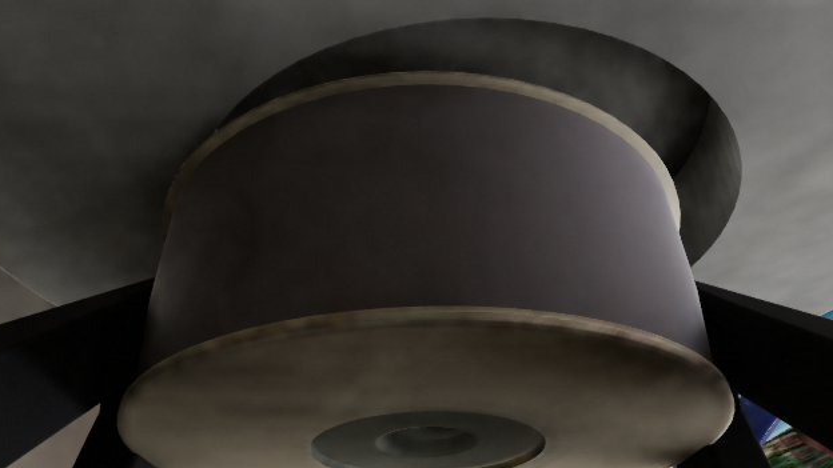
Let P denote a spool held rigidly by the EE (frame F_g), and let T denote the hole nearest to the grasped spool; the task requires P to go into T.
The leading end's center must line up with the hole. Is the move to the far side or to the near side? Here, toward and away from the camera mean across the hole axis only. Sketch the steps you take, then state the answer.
Leading end at (423, 264), hole at (464, 237)
Gap along the axis ≈ 2.0 mm
Pushed straight in, it lands at (422, 252)
Its miss has a component of 13.6 px to the far side
Scale that way ≈ 3.95 px/mm
Offset = 13.6 / 3.95 = 3.4 mm
Answer: Near side
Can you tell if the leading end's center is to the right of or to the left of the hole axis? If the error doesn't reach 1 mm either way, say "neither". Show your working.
Leading end at (423, 264), hole at (464, 237)
Gap along the axis ≈ 2.0 mm
Pushed straight in, it lands at (422, 252)
Its miss has a component of 42.1 px left
Scale that way ≈ 7.16 px/mm
Offset = 42.1 / 7.16 = 5.9 mm
Answer: Left
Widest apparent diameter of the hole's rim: 545 px
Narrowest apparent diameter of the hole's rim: 326 px
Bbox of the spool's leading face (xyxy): [162, 71, 677, 363]
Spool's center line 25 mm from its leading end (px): (427, 438)
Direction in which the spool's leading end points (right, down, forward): [-0.03, -0.86, 0.51]
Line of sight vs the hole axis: 56°
